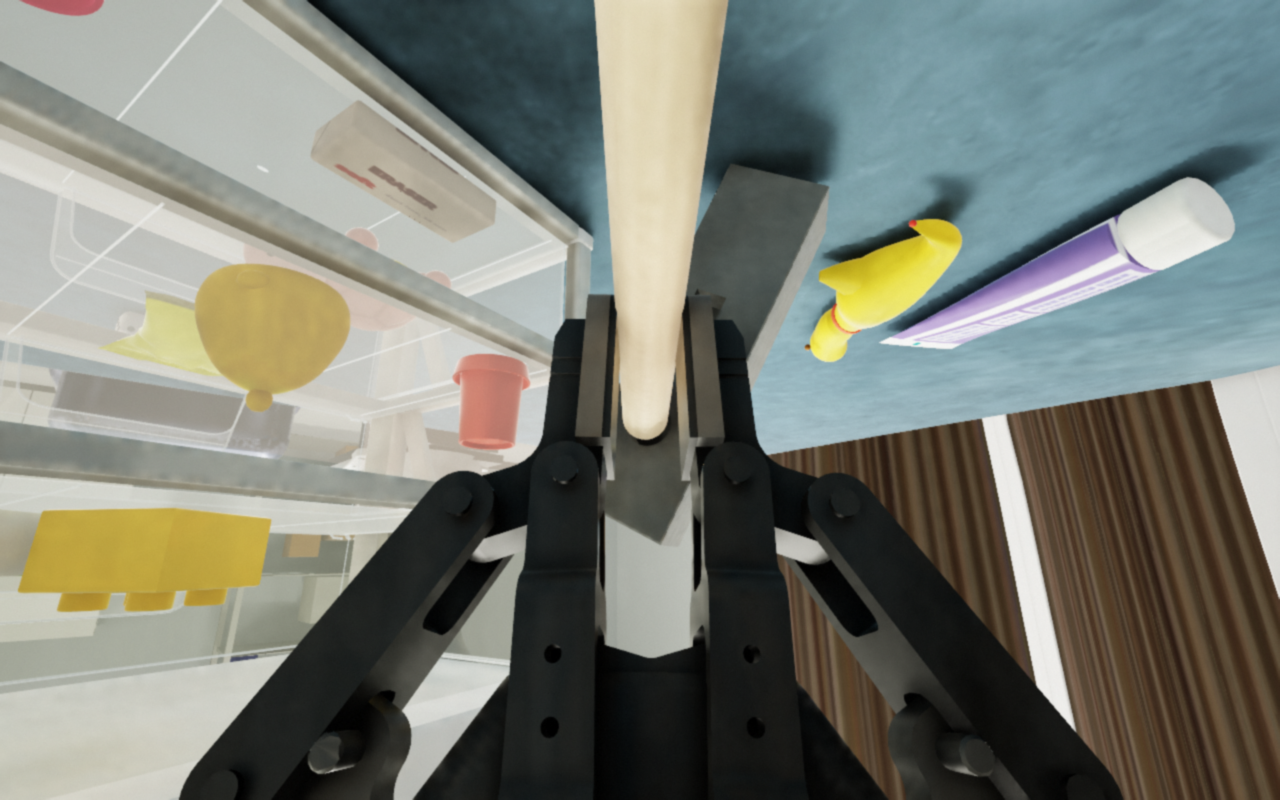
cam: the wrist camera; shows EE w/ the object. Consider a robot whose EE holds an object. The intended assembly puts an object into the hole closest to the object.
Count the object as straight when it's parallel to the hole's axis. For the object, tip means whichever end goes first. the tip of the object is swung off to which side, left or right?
left
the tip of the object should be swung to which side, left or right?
right
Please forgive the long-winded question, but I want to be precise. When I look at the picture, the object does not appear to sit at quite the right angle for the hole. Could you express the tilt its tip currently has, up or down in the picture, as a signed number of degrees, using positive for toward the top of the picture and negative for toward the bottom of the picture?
-7°
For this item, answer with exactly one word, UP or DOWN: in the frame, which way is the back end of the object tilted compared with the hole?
UP
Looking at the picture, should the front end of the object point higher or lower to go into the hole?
higher
